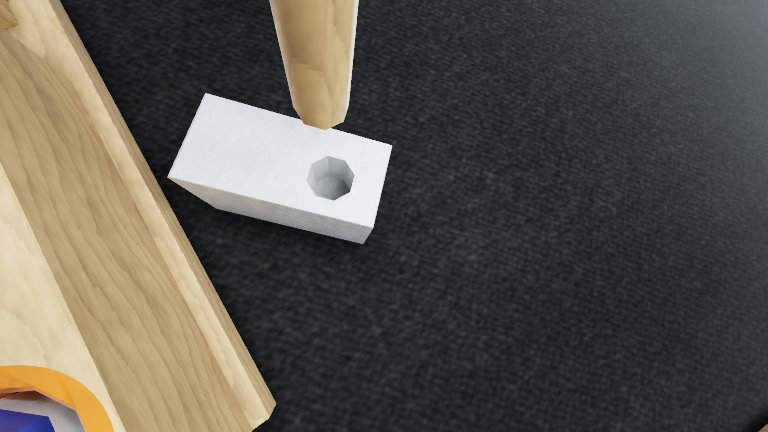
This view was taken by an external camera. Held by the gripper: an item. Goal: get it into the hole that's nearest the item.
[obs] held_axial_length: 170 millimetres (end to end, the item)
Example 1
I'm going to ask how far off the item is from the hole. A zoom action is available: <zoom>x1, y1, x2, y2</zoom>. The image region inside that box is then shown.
<zoom>180, 0, 520, 340</zoom>
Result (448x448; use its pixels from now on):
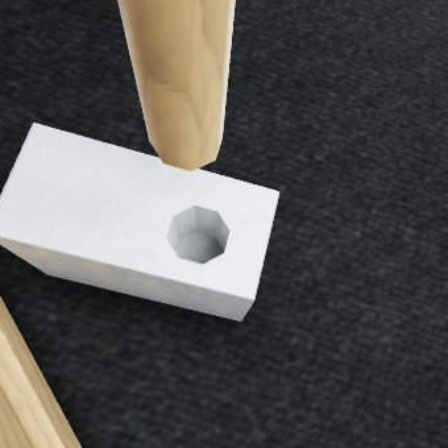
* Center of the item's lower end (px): [186, 141]
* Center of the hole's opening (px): [198, 234]
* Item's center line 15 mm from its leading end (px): [182, 64]
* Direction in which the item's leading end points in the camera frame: [-0.17, 0.21, 0.96]
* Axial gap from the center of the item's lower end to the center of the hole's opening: 27.0 mm
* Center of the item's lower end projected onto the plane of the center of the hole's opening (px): [192, 213]
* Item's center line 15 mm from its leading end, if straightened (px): [180, 62]
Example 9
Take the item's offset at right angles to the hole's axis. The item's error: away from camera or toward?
Away from the camera.
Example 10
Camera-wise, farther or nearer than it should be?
Farther
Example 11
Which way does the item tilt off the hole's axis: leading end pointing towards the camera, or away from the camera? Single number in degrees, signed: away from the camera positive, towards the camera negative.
1
